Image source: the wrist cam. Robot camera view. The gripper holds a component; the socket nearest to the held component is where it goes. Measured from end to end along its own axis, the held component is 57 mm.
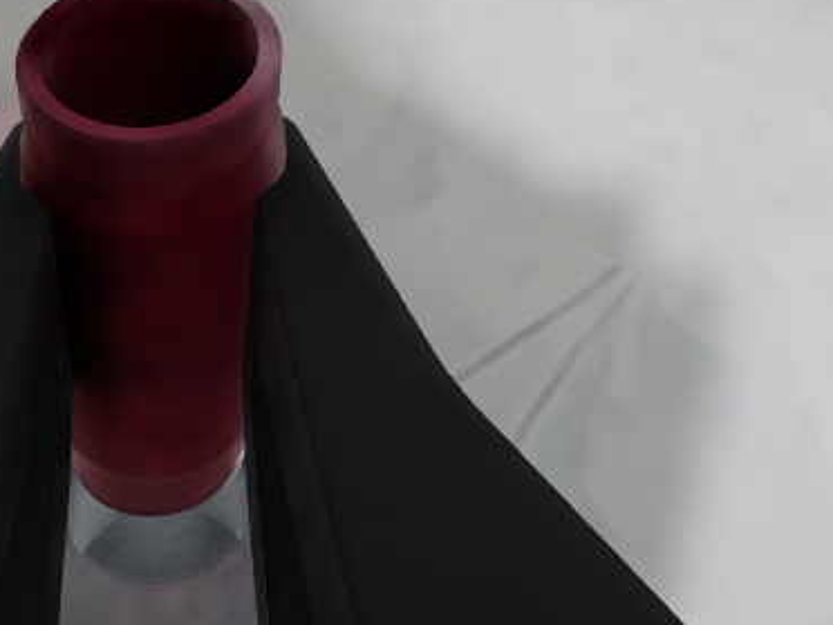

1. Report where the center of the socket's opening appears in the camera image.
(161, 500)
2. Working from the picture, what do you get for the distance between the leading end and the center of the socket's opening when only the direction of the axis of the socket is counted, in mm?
6.2 mm
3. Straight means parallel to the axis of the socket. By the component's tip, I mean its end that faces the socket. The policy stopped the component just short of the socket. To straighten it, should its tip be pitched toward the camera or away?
Its tip should be pitched toward the camera.
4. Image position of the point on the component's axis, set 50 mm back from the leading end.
(151, 123)
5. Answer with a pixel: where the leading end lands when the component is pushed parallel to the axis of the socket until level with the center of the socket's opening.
(160, 478)
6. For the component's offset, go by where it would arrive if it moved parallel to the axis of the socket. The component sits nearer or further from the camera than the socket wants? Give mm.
Further, 2.1 mm.
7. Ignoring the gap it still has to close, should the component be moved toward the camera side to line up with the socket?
Yes
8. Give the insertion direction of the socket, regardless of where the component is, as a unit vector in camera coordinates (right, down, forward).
[-0.05, 0.65, 0.76]
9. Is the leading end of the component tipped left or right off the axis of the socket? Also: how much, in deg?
Right, 1°
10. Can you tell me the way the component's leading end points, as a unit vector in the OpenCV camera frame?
[-0.04, 0.59, 0.81]
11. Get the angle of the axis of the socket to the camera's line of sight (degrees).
25°
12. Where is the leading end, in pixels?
(160, 447)
